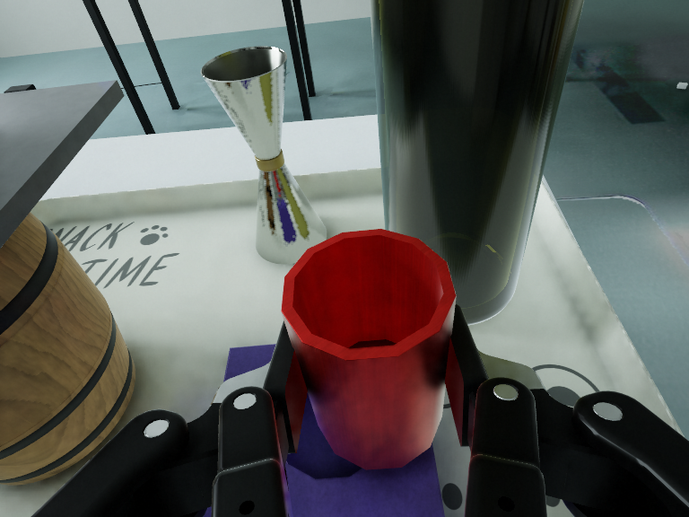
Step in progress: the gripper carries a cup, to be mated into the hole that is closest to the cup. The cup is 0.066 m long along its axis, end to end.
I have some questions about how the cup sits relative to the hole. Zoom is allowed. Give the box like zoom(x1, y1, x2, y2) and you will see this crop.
zoom(170, 117, 570, 517)
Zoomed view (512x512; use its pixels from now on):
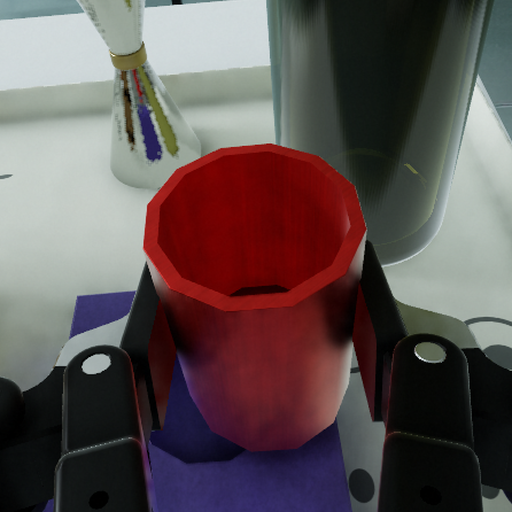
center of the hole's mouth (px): [207, 383]
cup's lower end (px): [267, 370]
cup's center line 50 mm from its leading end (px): [256, 263]
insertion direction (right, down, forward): [0.11, 0.71, 0.70]
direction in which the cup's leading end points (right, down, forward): [0.10, 0.71, 0.70]
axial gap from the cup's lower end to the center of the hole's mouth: 9 mm
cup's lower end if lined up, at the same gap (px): [203, 369]
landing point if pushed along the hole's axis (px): [268, 384]
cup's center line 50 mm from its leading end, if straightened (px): [254, 264]
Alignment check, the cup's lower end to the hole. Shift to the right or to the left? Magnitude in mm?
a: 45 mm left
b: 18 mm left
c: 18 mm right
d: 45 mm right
b
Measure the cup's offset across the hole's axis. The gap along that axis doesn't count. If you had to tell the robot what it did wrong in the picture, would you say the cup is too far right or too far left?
I'd say it's too far right.
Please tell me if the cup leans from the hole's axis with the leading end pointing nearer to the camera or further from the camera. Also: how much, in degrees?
0°
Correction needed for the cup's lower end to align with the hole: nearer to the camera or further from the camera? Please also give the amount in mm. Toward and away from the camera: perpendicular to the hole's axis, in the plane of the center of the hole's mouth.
further, 4 mm
